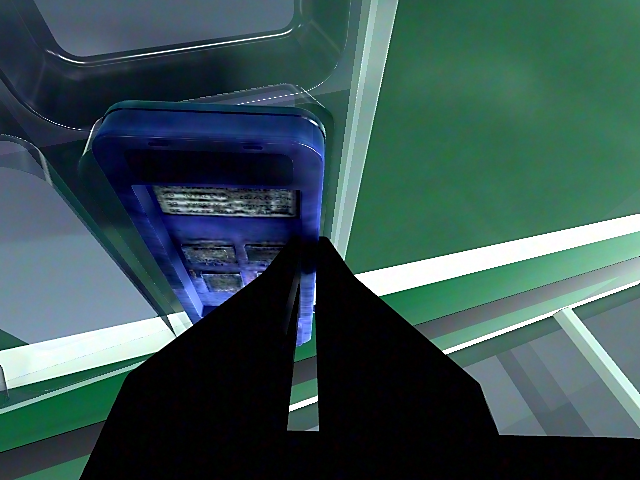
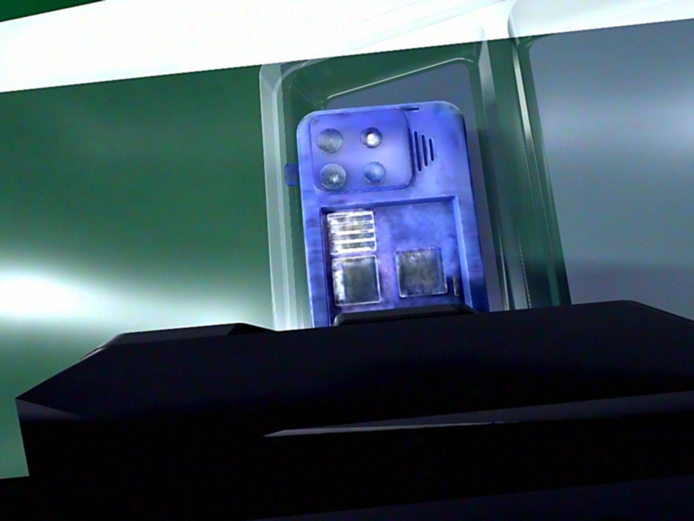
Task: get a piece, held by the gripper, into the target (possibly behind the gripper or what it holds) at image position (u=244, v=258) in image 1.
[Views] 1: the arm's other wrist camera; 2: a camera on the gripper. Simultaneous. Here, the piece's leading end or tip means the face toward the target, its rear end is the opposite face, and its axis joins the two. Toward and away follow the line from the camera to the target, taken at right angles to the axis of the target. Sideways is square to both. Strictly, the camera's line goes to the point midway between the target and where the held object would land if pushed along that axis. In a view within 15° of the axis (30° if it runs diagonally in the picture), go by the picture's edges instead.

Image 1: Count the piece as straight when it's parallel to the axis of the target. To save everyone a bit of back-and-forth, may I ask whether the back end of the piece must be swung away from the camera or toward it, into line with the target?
Away
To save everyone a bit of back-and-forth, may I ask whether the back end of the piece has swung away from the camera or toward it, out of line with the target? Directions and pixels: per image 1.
Toward
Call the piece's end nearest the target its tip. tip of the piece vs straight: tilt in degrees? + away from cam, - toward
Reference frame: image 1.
+3.2°
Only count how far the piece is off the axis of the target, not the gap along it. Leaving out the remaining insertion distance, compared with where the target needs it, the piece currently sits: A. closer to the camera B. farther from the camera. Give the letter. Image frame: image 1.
A
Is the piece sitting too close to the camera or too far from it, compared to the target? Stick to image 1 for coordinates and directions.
Too close
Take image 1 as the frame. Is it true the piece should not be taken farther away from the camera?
No
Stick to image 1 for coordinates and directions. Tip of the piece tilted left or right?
Right
